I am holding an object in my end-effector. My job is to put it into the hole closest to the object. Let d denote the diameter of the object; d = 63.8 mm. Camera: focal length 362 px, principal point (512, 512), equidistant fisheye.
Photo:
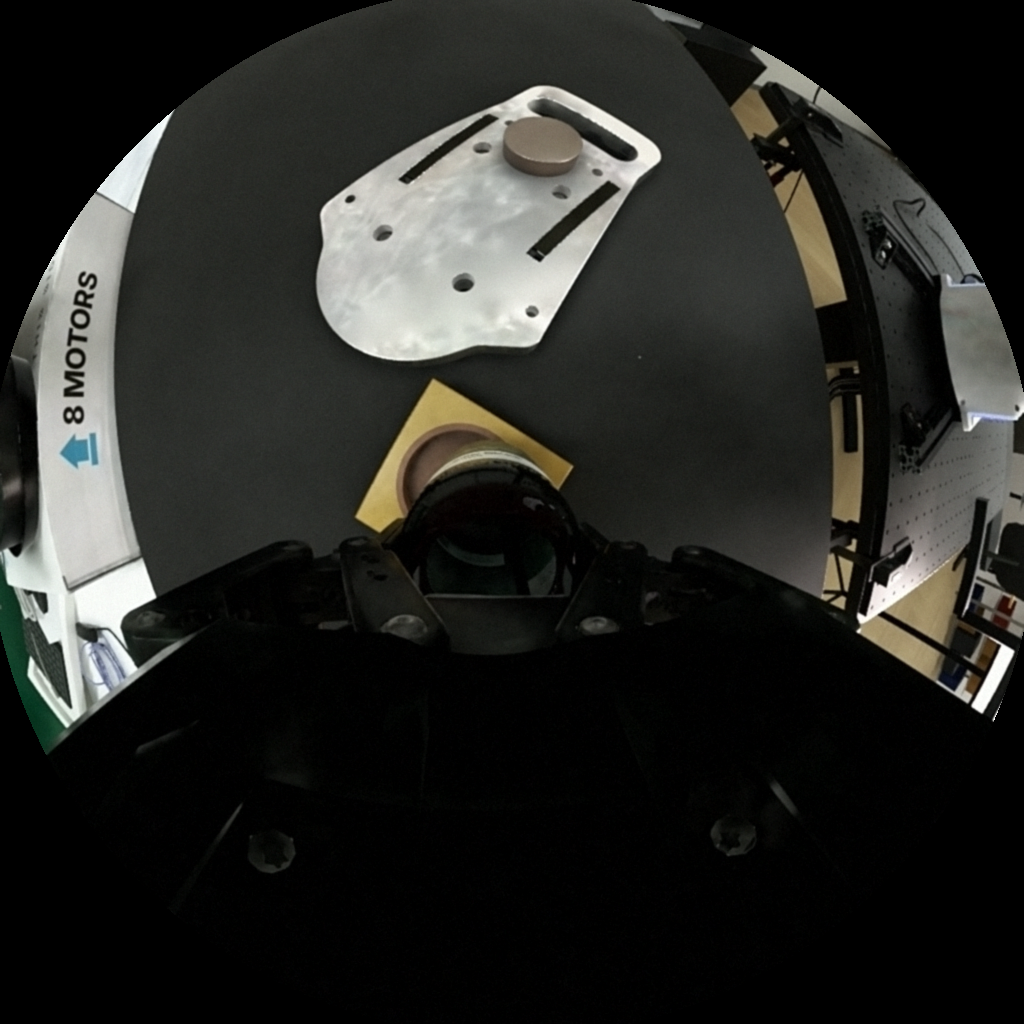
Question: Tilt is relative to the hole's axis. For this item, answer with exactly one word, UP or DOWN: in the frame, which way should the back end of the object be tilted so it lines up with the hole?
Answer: UP
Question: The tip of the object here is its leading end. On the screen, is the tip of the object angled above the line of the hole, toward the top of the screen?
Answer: Yes
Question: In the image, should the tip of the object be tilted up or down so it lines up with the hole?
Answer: down
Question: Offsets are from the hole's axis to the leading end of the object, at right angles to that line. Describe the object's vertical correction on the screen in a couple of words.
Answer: Move it up
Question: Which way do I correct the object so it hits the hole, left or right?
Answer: left
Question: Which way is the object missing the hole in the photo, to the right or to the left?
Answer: It's missing it to the right.
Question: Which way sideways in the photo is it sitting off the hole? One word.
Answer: right
